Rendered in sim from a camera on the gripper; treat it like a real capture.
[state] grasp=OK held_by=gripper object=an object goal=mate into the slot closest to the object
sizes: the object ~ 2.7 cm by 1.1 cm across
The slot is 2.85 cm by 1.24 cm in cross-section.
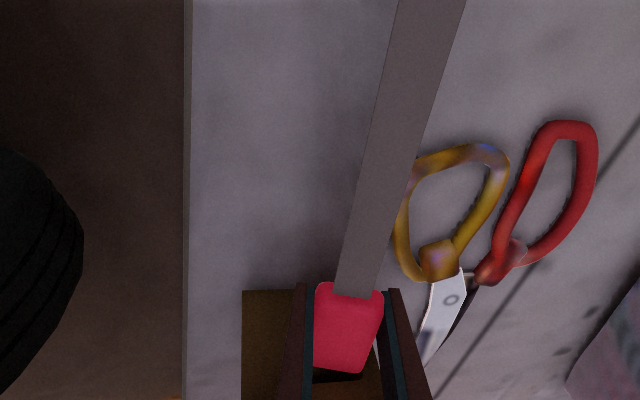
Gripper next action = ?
Swing the object's rear end 8° away from the viewer, pivoting on its leading end. Twist it 15° anticlockwise, as seen from its rear end. Shift the object 3.8 mm toward the viewer. Then slide it straight in.
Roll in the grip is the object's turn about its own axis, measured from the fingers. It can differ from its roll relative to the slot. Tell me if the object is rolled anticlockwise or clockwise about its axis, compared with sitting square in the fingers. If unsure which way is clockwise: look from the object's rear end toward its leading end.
Clockwise
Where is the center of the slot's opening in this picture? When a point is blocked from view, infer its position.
(332,369)
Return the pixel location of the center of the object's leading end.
(334,360)
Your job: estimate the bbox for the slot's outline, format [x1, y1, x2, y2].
[300, 355, 364, 384]
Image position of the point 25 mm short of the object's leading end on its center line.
(340,336)
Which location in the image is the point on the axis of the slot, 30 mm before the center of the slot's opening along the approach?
(342,331)
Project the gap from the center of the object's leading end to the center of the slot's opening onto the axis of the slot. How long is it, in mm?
1.4 mm
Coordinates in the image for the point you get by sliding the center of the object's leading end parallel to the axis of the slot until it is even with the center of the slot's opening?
(333,362)
